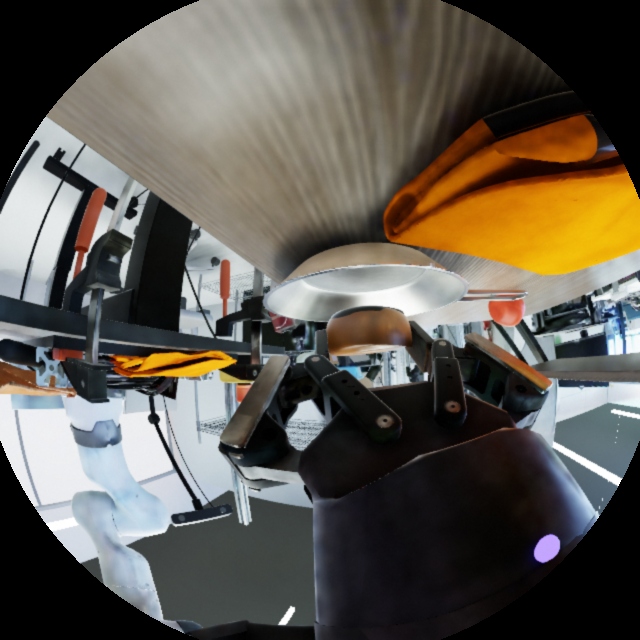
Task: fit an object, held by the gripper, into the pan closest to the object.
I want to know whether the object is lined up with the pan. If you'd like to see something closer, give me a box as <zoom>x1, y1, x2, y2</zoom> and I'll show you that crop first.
<zoom>200, 140, 550, 490</zoom>
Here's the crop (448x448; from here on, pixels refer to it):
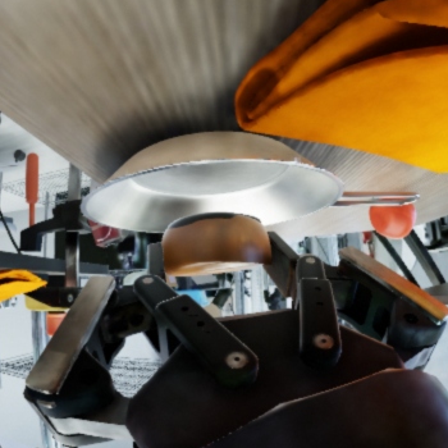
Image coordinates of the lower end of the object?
x=213, y=220
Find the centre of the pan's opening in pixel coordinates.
x=213, y=210
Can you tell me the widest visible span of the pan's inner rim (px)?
250 px
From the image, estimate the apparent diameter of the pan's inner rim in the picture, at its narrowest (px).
67 px
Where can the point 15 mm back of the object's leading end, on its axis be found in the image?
x=216, y=246
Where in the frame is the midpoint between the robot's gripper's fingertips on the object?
x=212, y=250
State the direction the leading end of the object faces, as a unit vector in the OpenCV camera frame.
[-0.05, -0.98, 0.21]
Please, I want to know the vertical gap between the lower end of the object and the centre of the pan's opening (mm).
3.2 mm
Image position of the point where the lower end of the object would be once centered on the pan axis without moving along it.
x=213, y=216
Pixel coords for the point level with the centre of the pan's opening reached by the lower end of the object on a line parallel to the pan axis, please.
x=213, y=214
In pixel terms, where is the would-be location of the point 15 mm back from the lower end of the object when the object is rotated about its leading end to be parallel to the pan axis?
x=215, y=247
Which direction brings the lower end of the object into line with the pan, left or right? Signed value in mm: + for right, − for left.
0.2
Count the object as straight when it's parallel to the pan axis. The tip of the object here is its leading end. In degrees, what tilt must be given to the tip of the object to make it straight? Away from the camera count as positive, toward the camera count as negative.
-2°
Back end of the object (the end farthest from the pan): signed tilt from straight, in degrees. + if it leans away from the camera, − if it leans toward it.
-2°
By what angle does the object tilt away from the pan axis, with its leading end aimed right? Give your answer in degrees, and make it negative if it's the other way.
-1
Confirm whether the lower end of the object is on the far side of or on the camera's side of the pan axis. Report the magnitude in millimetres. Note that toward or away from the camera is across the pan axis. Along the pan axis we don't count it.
Unclear from this view: probably between 8.0 mm to the far side and 21.0 mm to the far side. A closer look or another angle would help.
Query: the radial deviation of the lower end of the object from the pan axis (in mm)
9.5 mm
